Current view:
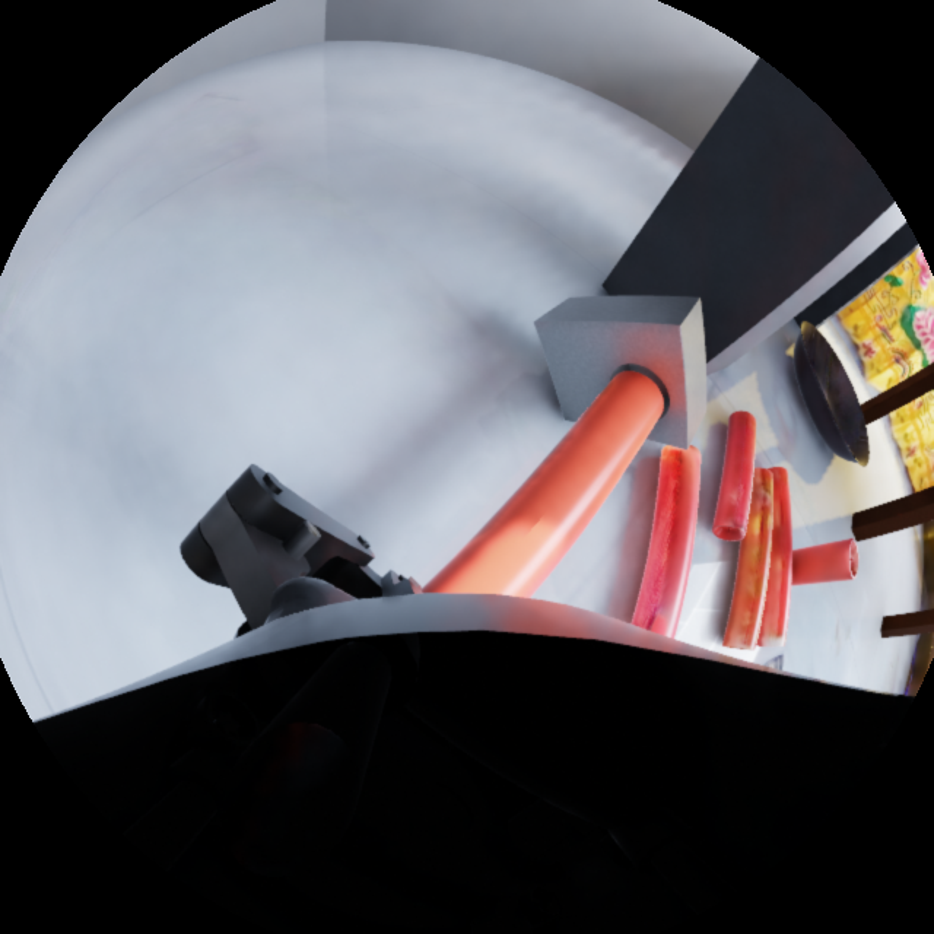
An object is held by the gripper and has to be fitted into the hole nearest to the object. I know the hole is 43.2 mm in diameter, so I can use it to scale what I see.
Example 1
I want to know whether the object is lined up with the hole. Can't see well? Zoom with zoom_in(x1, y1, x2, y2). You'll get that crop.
zoom_in(440, 310, 730, 600)
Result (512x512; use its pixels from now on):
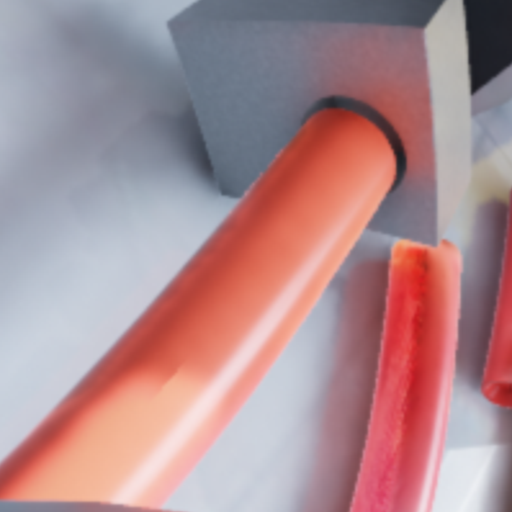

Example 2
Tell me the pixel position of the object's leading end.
[349, 153]

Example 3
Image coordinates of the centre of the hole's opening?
[351, 148]

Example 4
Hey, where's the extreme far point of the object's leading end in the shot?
[327, 181]

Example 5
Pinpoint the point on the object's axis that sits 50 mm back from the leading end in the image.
[283, 238]

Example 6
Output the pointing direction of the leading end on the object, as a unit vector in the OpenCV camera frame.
[0.68, -0.65, 0.33]

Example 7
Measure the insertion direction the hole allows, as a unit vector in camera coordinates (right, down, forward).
[0.69, -0.64, 0.35]

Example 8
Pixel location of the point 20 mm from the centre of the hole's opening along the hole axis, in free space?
[328, 179]

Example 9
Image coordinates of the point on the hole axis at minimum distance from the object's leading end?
[351, 149]

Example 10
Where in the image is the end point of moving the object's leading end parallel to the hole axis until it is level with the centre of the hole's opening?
[349, 152]

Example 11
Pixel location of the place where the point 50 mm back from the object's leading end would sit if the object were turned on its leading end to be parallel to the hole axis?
[284, 236]

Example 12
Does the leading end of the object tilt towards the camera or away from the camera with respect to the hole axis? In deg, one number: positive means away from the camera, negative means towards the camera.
-1

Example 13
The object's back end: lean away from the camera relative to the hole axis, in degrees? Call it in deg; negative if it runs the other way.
1

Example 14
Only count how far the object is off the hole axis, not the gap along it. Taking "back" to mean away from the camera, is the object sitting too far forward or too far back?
too far back

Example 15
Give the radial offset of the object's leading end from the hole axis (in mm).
2.0 mm
